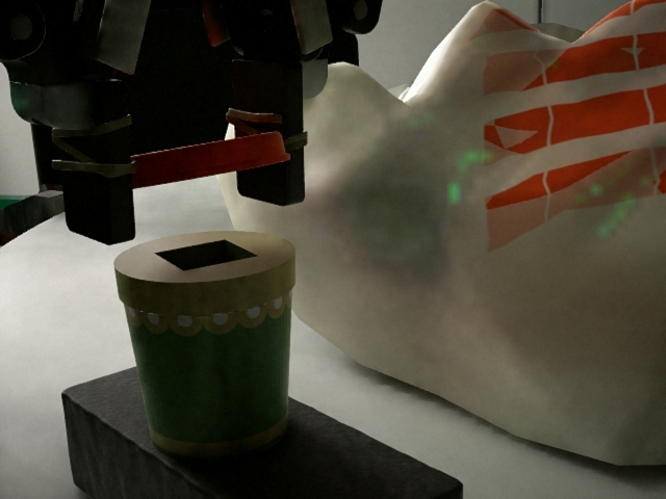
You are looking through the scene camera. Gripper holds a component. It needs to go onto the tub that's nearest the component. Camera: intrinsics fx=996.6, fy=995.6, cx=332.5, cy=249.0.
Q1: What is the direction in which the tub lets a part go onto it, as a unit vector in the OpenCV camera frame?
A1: [0.05, 0.96, 0.29]
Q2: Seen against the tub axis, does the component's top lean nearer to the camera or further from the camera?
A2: further
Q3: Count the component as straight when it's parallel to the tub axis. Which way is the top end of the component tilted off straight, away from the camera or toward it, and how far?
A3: Away from the camera, 10 degrees
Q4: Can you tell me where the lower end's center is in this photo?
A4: (190, 176)
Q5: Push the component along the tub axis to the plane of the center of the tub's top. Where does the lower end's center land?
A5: (197, 250)
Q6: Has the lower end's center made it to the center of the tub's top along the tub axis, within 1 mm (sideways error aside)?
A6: no
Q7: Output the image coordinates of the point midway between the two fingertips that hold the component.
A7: (190, 226)
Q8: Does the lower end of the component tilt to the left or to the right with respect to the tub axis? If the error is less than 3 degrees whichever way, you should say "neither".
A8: right
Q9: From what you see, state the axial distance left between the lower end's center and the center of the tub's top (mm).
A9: 19.7 mm
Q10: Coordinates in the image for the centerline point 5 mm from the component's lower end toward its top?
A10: (187, 157)
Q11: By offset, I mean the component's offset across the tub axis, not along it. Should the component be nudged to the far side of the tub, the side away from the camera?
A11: No
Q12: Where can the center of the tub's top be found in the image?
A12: (205, 253)
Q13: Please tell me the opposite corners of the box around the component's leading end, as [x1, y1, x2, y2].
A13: [88, 159, 290, 194]
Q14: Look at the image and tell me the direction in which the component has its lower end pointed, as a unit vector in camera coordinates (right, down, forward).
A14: [0.17, 0.98, 0.12]
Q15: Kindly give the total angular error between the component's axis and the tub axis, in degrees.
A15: 12 degrees
